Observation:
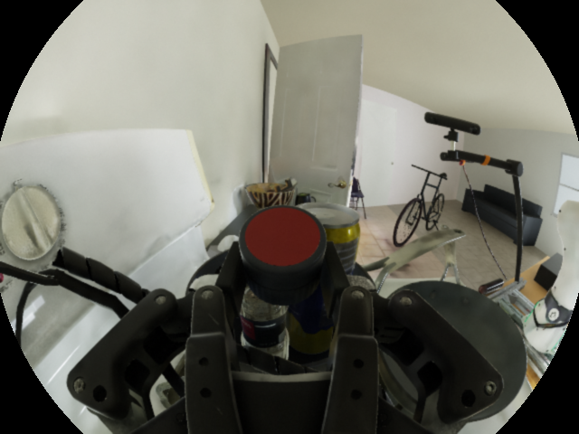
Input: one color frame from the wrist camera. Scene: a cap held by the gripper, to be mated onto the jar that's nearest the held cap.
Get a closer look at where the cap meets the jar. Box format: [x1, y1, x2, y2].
[180, 170, 410, 400]
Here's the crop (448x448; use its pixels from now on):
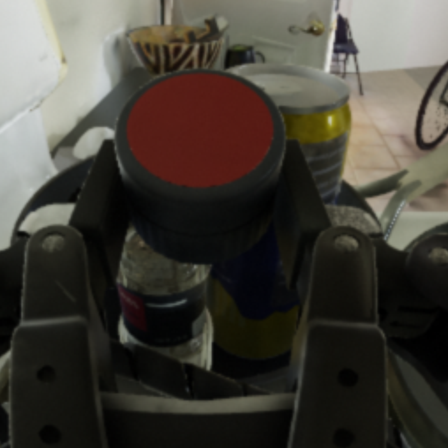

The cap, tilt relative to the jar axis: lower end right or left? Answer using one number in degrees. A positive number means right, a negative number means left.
3

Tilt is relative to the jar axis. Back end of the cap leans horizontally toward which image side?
Left

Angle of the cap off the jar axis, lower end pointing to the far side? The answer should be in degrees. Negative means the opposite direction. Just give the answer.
25

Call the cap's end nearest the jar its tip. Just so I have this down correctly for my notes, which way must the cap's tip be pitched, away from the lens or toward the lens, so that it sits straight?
Toward

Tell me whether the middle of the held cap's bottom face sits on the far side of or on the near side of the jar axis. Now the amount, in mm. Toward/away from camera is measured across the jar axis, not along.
Near side, 18 mm

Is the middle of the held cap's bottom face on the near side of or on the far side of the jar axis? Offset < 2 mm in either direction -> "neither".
Near side
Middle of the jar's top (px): (158, 228)
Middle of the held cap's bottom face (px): (200, 196)
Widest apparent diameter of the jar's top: 90 px
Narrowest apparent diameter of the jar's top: 56 px
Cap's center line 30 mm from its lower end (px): (200, 134)
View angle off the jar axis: 51°
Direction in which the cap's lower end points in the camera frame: [-0.02, 0.70, 0.72]
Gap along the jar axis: 27 mm
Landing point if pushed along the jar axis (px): (200, 260)
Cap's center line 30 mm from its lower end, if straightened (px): (202, 102)
